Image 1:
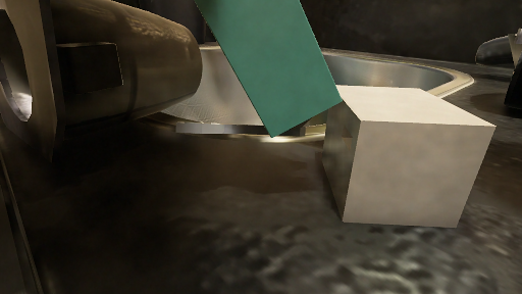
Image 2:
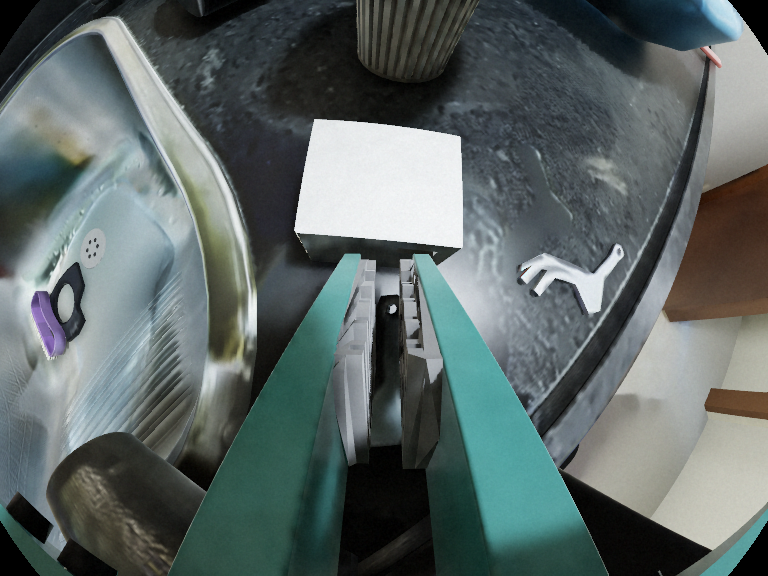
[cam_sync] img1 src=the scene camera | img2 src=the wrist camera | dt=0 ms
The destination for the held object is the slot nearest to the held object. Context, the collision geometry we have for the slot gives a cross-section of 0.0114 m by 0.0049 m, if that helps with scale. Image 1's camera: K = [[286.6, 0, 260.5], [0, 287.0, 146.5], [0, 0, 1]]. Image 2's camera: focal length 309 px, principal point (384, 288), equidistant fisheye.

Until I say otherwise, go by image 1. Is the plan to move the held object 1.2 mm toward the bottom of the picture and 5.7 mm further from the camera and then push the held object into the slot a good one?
No. That move goes the wrong way. Roll the held object 19.2 deg clockwise, as seen from its tail end. Shift the held object 1.2 mm toward the bottom of the picture and 5.7 mm nearer to the camera. Then slide it straight in.
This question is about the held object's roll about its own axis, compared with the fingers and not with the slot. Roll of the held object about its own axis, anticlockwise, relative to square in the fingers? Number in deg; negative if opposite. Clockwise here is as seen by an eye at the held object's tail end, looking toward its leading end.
12.7
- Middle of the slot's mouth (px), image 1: (346, 137)
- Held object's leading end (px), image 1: (304, 131)
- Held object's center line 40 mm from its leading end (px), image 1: (188, 127)
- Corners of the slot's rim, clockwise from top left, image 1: (343, 123), (352, 136), (349, 151), (341, 137)
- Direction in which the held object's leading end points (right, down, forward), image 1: [1.00, 0.04, -0.02]
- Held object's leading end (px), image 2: (393, 294)
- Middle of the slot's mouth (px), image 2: (416, 252)
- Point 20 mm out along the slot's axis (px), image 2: (412, 321)
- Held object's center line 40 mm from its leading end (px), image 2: (383, 432)
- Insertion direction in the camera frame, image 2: [0.07, -0.99, 0.13]
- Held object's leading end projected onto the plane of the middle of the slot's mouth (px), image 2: (396, 251)
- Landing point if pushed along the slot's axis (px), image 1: (342, 133)
